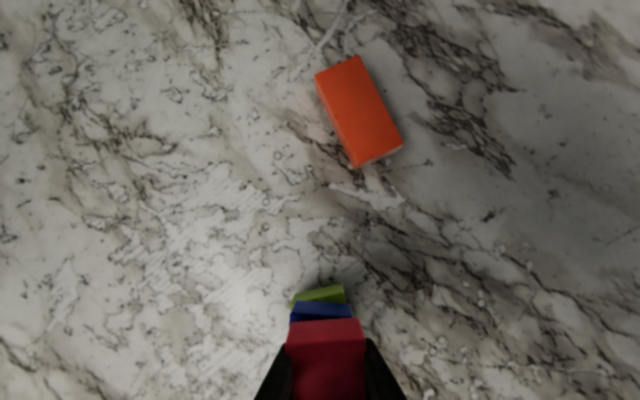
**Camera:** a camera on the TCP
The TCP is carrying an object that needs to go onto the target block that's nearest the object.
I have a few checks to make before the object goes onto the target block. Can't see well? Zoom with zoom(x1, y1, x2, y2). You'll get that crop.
zoom(250, 260, 390, 400)
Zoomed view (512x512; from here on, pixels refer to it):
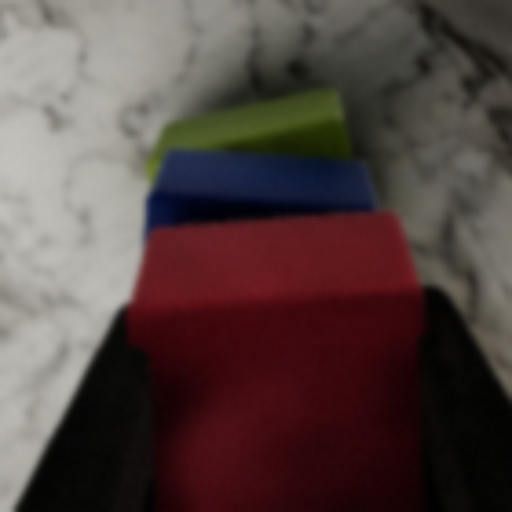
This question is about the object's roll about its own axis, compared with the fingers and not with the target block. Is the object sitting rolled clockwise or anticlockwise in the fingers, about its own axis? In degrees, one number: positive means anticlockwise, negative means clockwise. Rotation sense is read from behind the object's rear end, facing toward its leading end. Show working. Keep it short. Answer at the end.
Across its leading end, its midline runs from [158, 347] to [409, 329]
Square in the fingers, that would run from [158, 345] to [409, 331]
So it's rolled about 1° anticlockwise
So: 1
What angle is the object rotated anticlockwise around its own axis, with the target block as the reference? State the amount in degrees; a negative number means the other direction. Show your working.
Across its leading end, its midline runs from [158, 347] to [409, 329]
Matched to the target block, that would run from [158, 330] to [410, 347]
So it's rolled about 8° anticlockwise
So: 8
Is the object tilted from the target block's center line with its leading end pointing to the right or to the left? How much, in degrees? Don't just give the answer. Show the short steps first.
Leading end at [283, 338]
10 mm back along its center line: [285, 405]
If it were straight, that would be at [283, 399]
The difference has a component of 1.6 px to the right
At about 9.32 px/mm, that's 1.6 / 9.32 = 0.2 mm
Its rear end leans asin(0.2 / 10) = 1° that way, so its leading end points to the left
So: left, 1 deg
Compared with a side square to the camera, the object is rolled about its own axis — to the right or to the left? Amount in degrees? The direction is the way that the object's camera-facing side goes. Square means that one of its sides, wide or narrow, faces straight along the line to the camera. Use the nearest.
left, 4 deg
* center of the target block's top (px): [257, 325]
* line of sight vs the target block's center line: 31 deg
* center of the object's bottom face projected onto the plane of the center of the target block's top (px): [283, 324]
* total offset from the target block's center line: 3.3 mm
